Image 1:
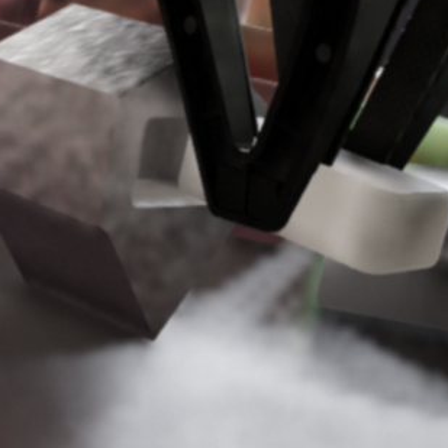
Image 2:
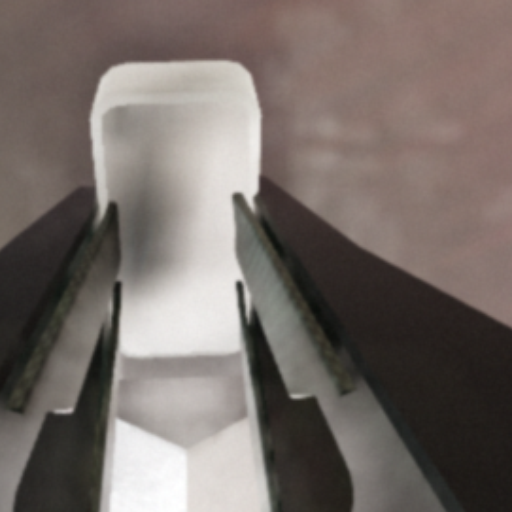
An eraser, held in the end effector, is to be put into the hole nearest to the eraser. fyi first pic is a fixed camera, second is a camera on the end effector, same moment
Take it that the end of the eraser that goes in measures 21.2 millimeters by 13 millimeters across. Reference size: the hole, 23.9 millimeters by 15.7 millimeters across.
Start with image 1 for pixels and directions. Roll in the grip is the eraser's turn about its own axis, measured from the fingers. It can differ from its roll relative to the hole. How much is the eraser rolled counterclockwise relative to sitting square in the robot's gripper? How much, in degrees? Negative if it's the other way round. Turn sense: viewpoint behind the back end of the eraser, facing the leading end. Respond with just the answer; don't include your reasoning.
-1

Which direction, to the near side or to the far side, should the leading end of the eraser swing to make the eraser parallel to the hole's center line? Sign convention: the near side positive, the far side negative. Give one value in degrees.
-2

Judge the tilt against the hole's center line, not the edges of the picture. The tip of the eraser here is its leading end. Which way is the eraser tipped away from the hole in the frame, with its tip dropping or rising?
rising

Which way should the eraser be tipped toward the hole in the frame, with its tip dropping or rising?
dropping

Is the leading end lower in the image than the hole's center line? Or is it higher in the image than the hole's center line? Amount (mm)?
4 mm higher

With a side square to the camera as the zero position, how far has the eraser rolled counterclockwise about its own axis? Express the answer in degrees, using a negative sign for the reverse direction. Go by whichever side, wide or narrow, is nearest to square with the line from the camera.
14
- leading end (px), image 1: [217, 150]
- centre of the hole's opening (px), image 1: [188, 162]
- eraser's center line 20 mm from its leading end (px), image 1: [308, 187]
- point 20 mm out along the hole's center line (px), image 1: [275, 192]
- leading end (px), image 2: [182, 331]
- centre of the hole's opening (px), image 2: [183, 341]
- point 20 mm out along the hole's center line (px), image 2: [183, 245]
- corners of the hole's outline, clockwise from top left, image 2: [114, 311], [250, 308], [260, 375], [107, 380]
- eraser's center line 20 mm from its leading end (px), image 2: [178, 223]
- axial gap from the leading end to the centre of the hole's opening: 6 mm
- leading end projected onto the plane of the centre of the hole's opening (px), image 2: [182, 357]
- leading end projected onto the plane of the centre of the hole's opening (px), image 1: [192, 142]

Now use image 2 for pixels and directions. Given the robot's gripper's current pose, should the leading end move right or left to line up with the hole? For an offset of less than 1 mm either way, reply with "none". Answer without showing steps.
none
